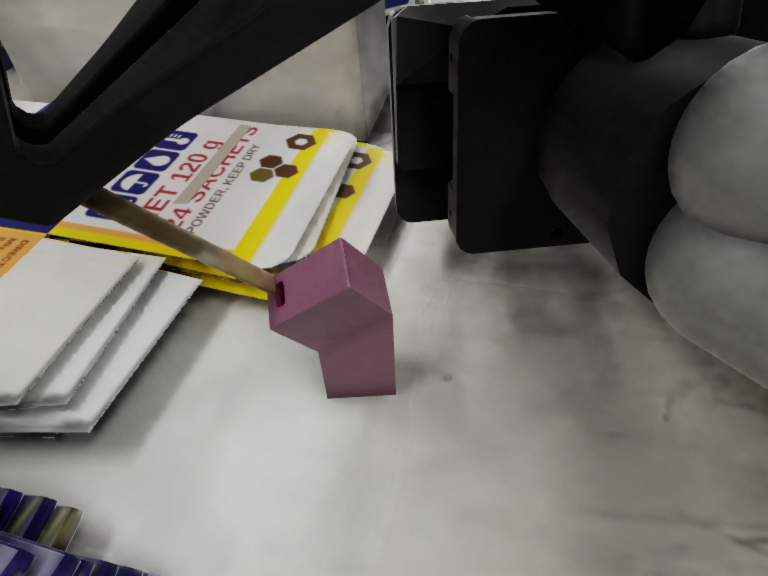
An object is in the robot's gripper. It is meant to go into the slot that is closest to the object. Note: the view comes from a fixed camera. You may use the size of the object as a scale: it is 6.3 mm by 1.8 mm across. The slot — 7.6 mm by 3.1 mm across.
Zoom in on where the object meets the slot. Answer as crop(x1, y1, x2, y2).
crop(190, 210, 310, 330)
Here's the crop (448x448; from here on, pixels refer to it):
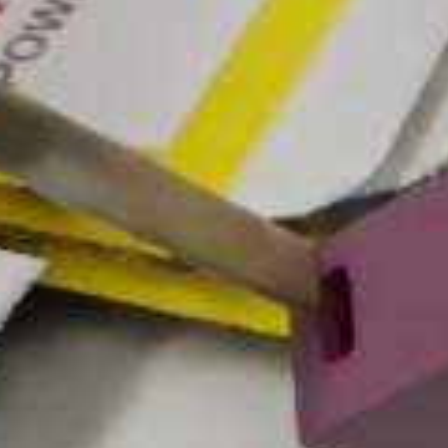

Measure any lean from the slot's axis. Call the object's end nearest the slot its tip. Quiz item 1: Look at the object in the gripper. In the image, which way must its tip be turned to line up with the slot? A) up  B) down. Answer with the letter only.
B

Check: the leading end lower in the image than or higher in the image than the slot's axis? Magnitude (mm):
1 mm higher

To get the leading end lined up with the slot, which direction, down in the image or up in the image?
Down

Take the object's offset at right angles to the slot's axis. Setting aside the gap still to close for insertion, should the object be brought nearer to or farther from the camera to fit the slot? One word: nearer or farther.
nearer

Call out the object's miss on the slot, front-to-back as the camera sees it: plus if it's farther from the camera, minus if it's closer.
+4 mm

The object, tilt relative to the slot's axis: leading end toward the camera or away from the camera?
Away

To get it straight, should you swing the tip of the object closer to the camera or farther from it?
closer
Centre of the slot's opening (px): (335, 314)
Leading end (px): (305, 278)
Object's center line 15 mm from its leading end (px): (148, 201)
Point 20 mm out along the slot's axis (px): (119, 196)

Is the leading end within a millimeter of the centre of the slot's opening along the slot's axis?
Yes
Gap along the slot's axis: 1 mm
